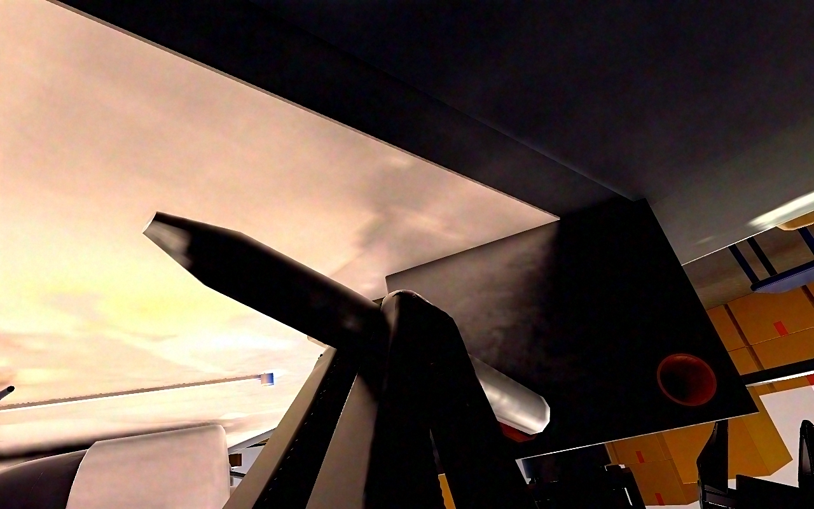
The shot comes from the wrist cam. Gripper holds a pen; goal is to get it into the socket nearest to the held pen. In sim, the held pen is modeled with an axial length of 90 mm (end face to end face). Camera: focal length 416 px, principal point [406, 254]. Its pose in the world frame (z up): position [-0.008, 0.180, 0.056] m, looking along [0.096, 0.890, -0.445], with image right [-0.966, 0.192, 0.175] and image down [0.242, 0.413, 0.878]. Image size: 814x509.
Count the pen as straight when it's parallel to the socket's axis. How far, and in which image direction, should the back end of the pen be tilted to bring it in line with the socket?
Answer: 21° to the right

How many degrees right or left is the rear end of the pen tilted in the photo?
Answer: 21° left.

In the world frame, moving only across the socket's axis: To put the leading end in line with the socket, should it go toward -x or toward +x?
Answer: +x

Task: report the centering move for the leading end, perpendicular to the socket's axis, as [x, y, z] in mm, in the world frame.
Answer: [3.5, 0.6, -0.3]

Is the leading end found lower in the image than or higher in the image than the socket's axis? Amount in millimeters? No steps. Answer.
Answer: 0.4 mm higher

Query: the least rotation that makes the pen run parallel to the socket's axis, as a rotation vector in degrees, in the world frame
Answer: [-15, -3, -19]

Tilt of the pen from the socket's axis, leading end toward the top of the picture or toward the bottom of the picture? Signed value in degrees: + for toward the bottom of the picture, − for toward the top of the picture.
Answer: 11

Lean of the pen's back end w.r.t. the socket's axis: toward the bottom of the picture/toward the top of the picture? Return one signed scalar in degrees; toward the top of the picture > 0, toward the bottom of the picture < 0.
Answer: 11

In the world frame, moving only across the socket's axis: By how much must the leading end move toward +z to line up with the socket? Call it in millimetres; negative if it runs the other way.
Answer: -0.3

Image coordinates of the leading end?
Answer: [531, 413]

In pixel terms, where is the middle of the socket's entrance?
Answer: [519, 416]

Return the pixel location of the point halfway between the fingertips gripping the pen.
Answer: [396, 320]

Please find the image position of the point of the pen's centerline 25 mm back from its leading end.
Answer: [473, 384]

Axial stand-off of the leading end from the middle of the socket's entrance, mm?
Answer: Hard to tell when looking along the axis: roughly 1 to 14 mm. A side view would settle it.

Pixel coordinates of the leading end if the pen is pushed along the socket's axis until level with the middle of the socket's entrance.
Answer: [533, 414]

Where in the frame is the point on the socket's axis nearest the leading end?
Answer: [517, 415]
